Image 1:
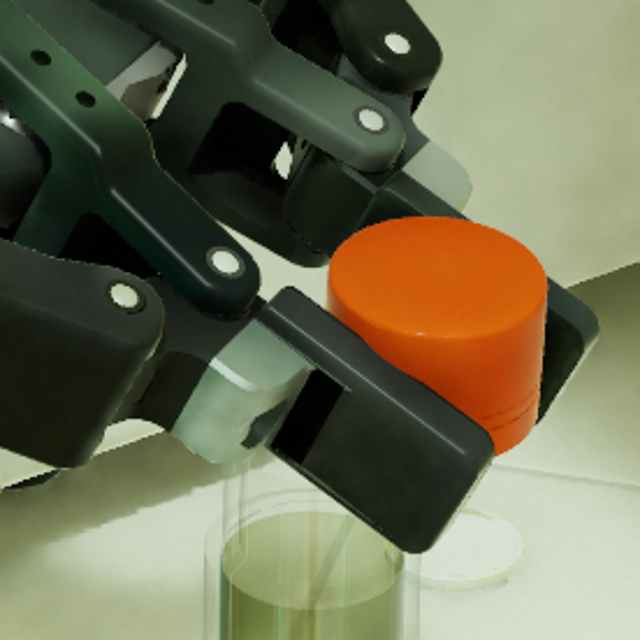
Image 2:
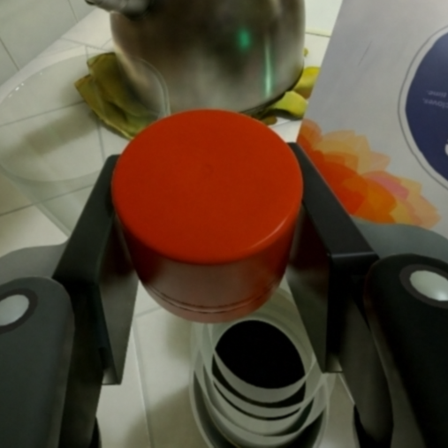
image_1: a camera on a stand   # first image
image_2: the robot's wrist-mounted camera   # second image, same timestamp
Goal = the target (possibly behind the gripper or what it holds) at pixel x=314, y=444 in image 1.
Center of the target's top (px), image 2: [262, 318]
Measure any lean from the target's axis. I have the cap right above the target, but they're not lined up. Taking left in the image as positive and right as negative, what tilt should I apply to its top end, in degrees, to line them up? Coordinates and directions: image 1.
2°
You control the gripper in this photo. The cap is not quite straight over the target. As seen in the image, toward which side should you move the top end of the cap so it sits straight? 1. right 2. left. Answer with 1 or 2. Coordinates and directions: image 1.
2
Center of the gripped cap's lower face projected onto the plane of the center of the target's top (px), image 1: [426, 440]
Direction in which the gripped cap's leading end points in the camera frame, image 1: [-0.08, 0.84, 0.53]
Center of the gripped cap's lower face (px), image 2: [208, 238]
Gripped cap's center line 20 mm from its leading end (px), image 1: [437, 288]
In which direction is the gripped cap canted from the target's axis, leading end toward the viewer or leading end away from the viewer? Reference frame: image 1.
Away
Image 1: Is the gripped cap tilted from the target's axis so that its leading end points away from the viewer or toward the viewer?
Away
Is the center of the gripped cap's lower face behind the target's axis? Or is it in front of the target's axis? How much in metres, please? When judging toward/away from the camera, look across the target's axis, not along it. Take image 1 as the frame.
Behind, 0.0018 m
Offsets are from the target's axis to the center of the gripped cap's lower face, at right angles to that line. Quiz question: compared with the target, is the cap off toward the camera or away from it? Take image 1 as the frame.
Away from it
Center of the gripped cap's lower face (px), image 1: [428, 404]
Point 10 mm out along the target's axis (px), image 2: [264, 302]
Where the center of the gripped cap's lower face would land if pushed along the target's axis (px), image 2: [210, 250]
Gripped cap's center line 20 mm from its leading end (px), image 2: [205, 178]
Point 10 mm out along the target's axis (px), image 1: [315, 383]
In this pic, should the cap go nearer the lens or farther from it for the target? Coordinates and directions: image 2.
Nearer
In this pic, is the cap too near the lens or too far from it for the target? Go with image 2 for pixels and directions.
Too far
